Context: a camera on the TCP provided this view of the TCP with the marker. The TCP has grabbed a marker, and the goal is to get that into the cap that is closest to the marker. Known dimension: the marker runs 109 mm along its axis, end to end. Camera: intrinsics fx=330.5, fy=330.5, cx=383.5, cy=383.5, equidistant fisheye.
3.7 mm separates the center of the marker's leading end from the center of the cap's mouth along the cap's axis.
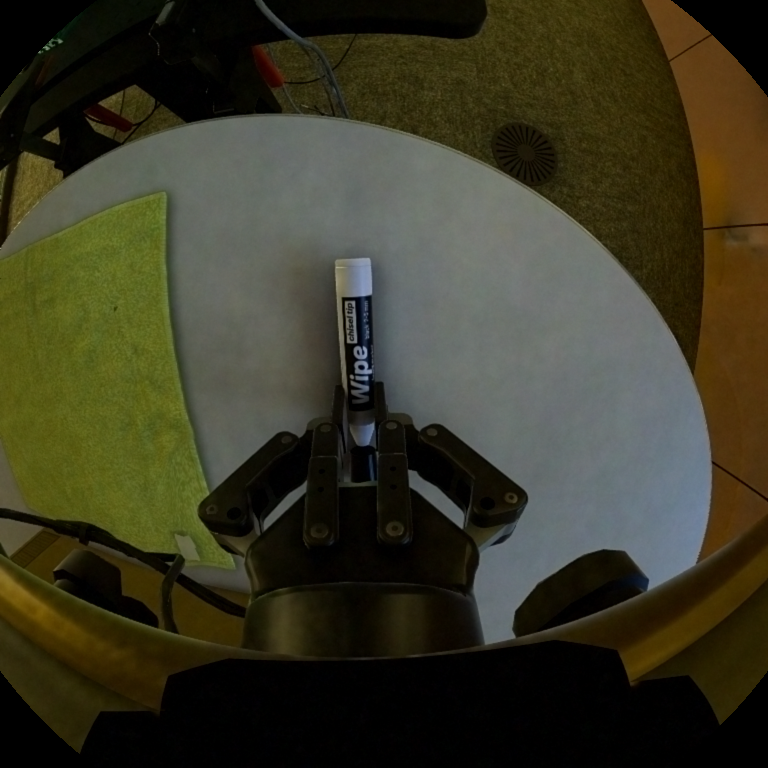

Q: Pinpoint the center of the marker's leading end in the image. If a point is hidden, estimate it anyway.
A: (362, 442)

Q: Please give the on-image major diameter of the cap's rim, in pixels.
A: 24

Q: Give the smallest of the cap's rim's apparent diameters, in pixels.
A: 10

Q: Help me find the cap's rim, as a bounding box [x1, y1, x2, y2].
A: [350, 445, 374, 455]

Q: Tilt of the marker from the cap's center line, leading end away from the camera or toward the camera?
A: Away

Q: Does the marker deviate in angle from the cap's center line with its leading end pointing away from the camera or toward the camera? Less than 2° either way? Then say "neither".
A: Away

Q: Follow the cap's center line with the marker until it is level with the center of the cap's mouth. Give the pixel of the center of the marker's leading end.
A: (363, 448)

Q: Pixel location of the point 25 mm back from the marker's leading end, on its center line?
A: (360, 406)

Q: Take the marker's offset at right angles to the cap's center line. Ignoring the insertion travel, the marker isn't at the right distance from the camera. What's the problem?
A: It's too far from the camera.

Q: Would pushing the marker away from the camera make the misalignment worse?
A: Yes

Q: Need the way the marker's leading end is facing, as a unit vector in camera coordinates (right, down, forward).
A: [0.03, 0.93, 0.37]

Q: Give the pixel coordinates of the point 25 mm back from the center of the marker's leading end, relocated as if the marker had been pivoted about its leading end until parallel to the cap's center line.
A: (360, 404)

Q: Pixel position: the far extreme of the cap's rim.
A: (362, 445)

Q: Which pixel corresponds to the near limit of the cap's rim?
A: (363, 455)

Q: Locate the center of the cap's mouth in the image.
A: (362, 450)

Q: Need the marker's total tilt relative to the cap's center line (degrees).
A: 7.1
